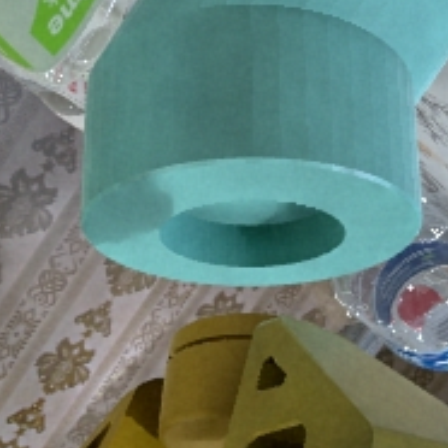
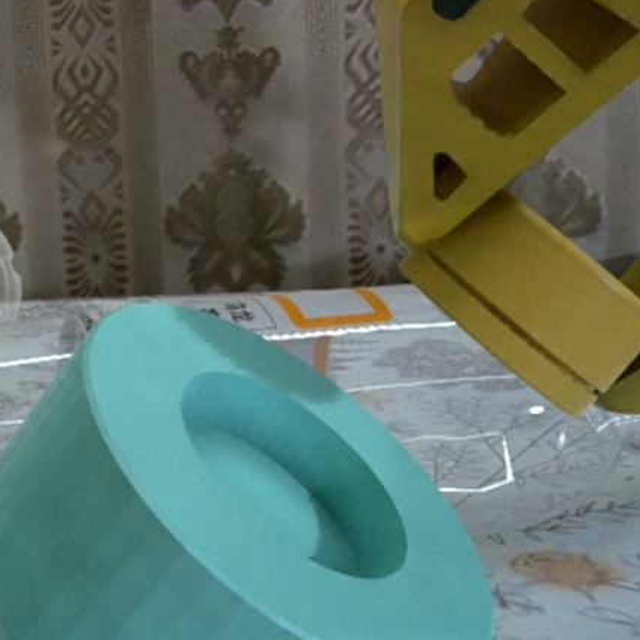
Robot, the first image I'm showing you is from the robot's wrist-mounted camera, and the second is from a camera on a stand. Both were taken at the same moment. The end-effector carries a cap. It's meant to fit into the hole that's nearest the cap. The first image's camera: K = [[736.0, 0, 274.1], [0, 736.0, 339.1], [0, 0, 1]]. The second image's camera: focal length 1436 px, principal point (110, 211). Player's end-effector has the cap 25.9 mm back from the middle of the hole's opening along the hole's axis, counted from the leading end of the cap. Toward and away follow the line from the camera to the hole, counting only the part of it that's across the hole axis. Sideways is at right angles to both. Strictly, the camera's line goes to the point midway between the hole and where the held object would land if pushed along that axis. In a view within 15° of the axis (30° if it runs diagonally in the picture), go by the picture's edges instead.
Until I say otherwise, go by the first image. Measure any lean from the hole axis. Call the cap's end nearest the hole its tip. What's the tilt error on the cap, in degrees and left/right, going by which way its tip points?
5° right
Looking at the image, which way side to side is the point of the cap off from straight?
Right
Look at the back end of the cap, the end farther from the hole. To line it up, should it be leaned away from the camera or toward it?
Away
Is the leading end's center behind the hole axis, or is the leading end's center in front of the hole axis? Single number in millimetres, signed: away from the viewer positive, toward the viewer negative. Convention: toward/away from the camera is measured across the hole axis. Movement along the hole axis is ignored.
-14.9
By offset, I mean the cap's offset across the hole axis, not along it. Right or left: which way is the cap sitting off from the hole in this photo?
right
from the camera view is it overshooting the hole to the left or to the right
to the right
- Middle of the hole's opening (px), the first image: (252, 237)
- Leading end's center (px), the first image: (260, 354)
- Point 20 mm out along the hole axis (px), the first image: (254, 339)
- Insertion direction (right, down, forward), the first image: [-0.02, -0.97, 0.22]
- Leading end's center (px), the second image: (486, 340)
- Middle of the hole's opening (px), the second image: (295, 469)
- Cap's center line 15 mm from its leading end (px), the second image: (564, 252)
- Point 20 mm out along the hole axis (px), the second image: (389, 359)
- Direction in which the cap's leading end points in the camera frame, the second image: [-0.63, 0.76, 0.16]
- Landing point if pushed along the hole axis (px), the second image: (365, 477)
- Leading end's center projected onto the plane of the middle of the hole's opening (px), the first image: (257, 207)
